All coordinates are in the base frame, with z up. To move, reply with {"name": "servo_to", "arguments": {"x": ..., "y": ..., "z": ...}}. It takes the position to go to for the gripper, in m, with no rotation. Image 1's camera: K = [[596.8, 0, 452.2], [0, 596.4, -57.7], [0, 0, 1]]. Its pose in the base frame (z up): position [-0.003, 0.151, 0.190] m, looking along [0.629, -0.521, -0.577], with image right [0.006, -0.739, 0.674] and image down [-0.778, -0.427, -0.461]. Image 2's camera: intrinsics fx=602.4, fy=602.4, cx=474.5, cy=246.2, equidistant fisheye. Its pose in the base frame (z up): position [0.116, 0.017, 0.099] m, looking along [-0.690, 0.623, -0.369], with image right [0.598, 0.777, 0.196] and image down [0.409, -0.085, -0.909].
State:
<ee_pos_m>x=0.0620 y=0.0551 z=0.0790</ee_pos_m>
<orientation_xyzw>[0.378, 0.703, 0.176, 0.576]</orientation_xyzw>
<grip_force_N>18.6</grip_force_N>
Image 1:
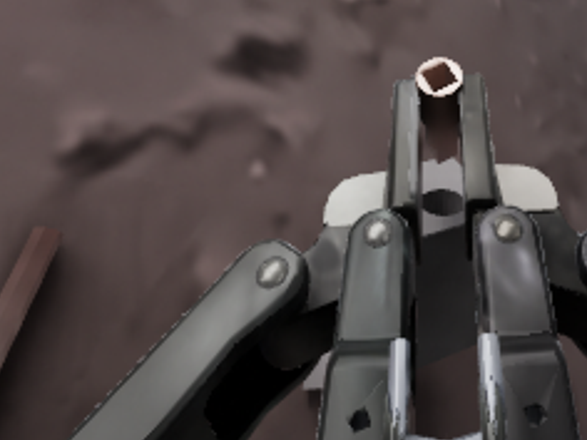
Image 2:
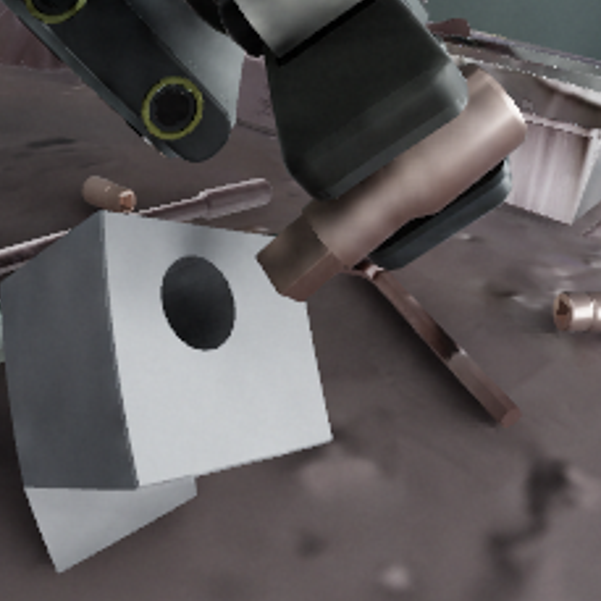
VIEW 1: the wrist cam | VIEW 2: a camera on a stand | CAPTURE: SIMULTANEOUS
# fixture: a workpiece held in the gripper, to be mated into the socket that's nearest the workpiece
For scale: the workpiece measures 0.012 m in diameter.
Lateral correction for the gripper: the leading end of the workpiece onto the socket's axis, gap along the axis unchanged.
{"name": "servo_to", "arguments": {"x": 0.0615, "y": 0.0550, "z": 0.0796}}

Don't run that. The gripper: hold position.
{"name": "servo_to", "arguments": {"x": 0.0620, "y": 0.0551, "z": 0.0790}}
